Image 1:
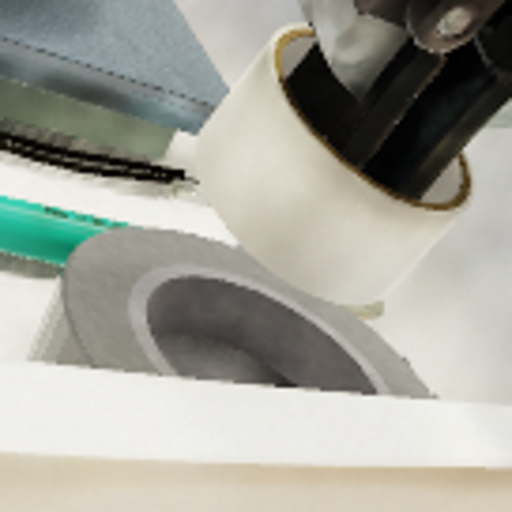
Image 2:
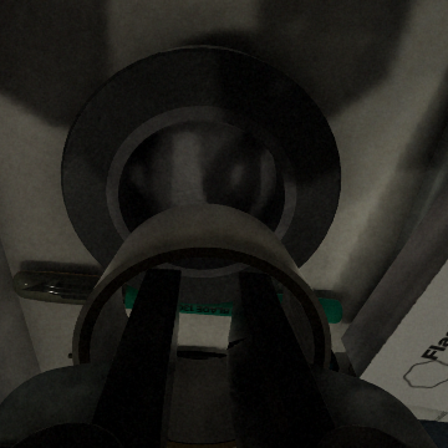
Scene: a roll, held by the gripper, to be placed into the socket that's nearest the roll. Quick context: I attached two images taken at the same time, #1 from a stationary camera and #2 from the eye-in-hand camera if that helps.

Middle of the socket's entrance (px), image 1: (267, 359)
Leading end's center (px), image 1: (299, 206)
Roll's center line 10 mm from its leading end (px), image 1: (331, 168)
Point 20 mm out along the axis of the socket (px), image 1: (316, 271)
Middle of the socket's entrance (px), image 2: (201, 204)
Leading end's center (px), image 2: (203, 293)
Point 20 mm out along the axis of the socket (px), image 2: (200, 242)
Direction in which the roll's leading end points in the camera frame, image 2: [-0.03, -0.31, 0.95]
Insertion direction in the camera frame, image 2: [-0.01, -0.51, 0.86]
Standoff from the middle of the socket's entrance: 26 mm
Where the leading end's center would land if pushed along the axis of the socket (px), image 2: (204, 235)
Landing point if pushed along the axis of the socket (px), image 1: (236, 322)
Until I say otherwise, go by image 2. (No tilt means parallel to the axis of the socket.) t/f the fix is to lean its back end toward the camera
false
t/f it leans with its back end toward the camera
true
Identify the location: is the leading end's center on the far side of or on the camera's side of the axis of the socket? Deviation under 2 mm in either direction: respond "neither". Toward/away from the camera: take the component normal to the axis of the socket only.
Far side
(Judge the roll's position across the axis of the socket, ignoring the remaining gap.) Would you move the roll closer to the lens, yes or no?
Yes
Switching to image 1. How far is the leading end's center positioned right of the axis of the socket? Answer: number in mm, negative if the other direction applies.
-8
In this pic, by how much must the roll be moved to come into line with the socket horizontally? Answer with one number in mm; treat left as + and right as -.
-8 mm
